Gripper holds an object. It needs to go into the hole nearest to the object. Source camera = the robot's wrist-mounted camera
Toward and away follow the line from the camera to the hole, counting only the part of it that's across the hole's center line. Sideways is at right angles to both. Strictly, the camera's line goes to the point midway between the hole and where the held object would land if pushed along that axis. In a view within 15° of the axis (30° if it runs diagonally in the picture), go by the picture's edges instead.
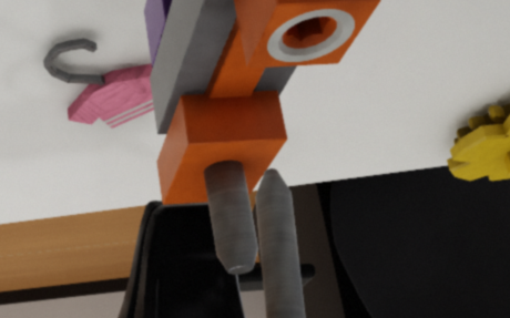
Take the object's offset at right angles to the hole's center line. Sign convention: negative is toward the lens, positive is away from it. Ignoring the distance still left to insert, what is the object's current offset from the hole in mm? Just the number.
1

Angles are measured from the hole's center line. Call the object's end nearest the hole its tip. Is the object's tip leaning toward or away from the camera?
It's leaning away from the camera.

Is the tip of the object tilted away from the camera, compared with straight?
Yes

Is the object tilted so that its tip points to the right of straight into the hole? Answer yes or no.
yes

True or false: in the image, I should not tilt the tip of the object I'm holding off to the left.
False

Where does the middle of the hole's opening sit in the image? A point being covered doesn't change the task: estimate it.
(310,36)

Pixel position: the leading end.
(270,170)

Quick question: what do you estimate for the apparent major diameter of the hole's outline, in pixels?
61 px

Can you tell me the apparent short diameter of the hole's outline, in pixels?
31 px

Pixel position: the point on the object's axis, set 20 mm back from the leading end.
(281,275)

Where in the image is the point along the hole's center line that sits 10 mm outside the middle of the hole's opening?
(321,84)

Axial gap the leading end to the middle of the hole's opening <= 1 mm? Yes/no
no

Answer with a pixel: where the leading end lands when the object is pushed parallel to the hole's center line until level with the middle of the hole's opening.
(248,57)

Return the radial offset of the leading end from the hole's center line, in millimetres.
11 mm
